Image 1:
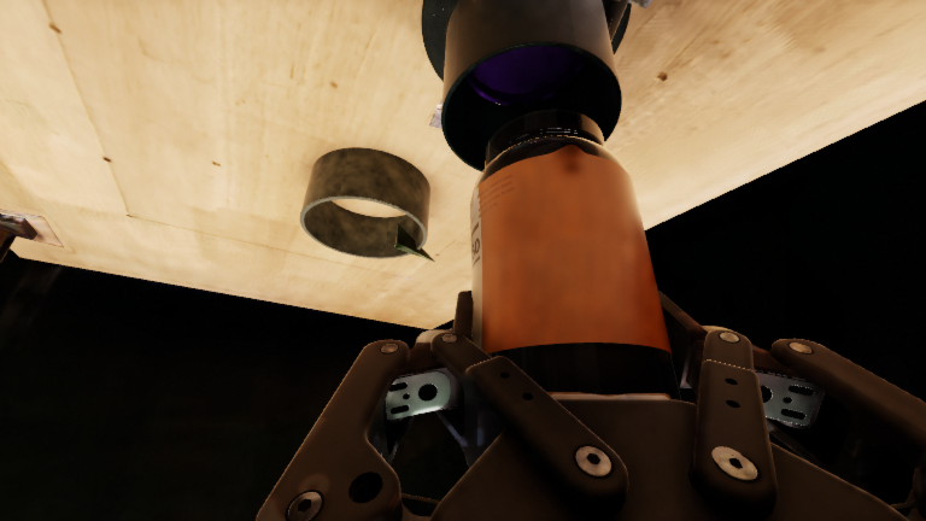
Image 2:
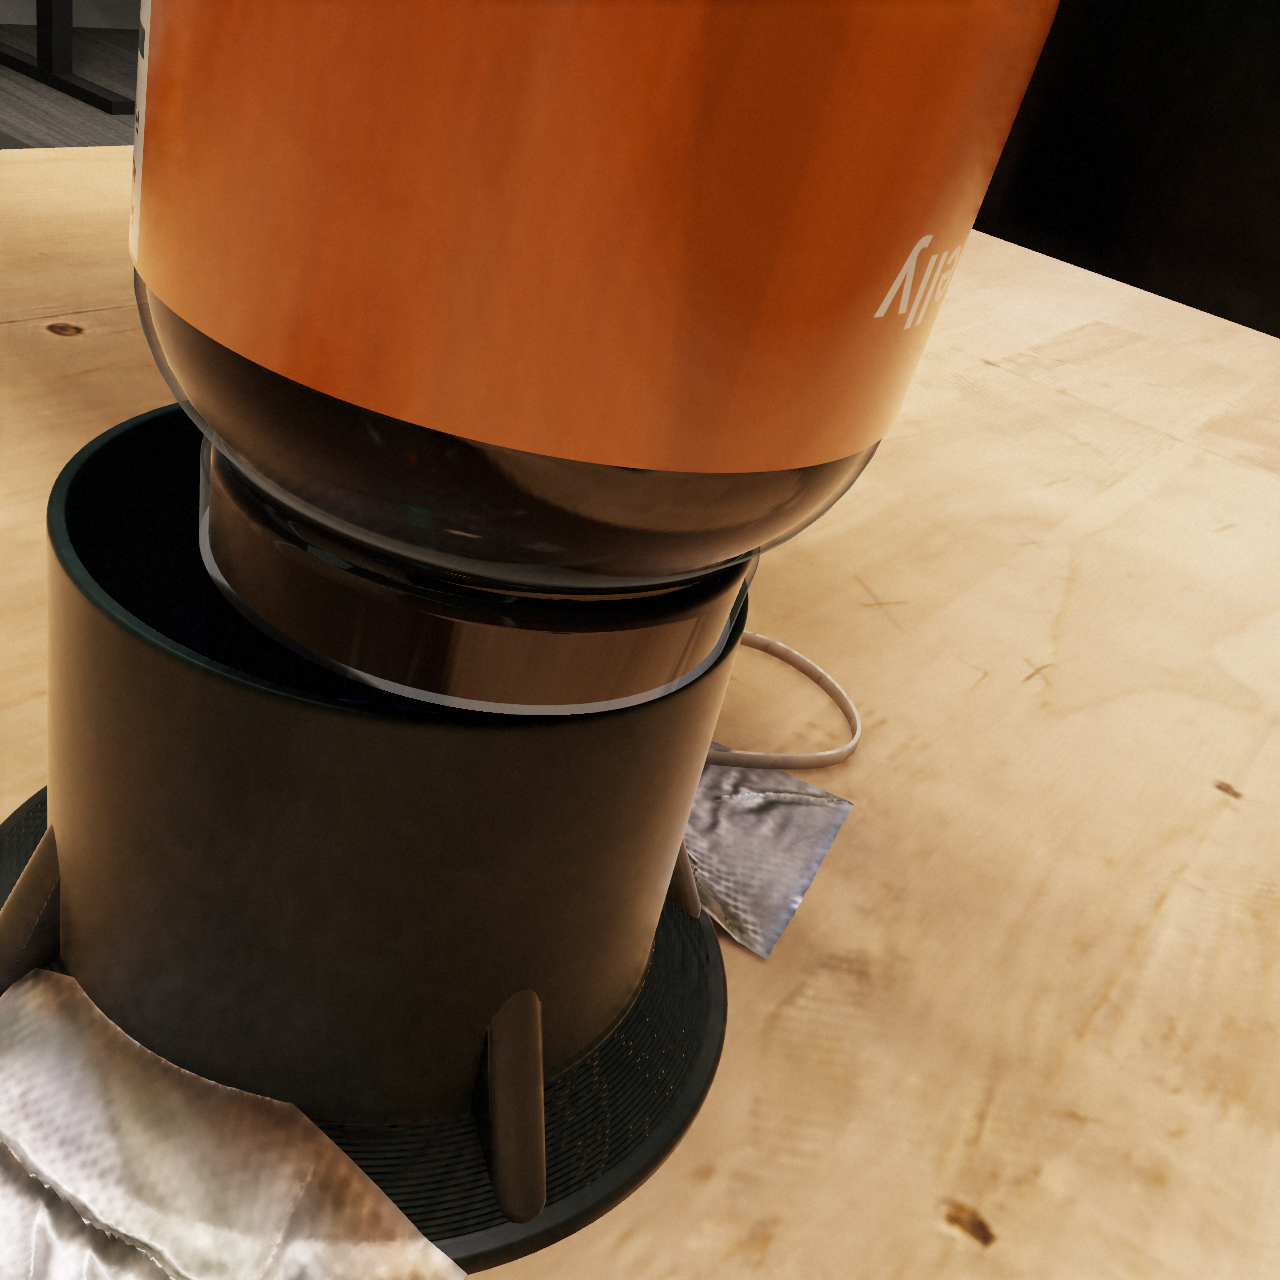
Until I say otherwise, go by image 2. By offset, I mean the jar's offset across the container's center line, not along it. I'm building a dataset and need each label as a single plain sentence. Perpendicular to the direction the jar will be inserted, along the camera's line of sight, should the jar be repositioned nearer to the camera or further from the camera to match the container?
It should be repositioned further from the camera.
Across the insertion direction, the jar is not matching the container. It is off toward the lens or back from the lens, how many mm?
Toward the lens, 15.3 mm.
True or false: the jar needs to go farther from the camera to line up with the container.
True
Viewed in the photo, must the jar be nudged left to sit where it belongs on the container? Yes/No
Yes
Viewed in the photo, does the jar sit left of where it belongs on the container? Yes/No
No
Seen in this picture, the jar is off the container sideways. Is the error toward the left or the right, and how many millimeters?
Toward the right, 6.8 mm
